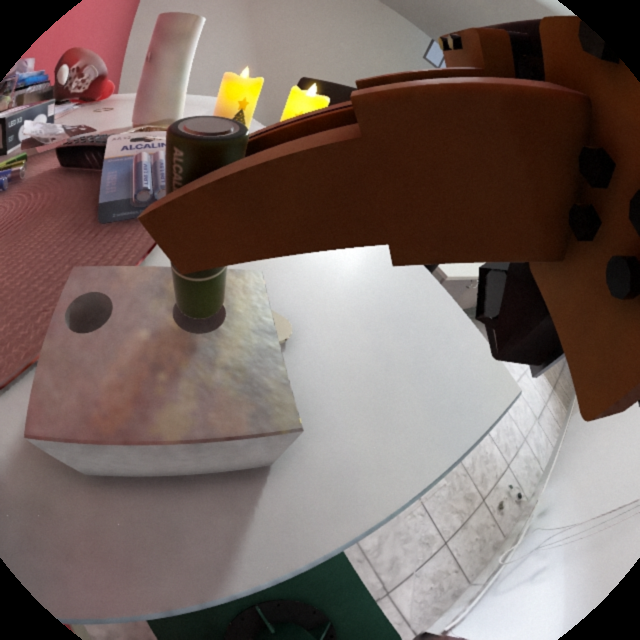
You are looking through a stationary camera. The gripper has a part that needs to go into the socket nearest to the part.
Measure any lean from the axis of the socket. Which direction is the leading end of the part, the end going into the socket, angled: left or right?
right

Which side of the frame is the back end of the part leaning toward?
Left

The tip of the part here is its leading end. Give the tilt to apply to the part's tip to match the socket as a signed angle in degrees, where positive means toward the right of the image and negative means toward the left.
-3°

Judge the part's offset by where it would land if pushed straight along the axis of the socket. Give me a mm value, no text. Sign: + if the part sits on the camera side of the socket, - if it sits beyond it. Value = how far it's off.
-0.6

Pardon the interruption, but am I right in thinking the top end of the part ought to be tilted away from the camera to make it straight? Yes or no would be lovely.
Yes

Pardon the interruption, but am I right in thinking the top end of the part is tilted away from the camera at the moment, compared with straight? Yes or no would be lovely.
No
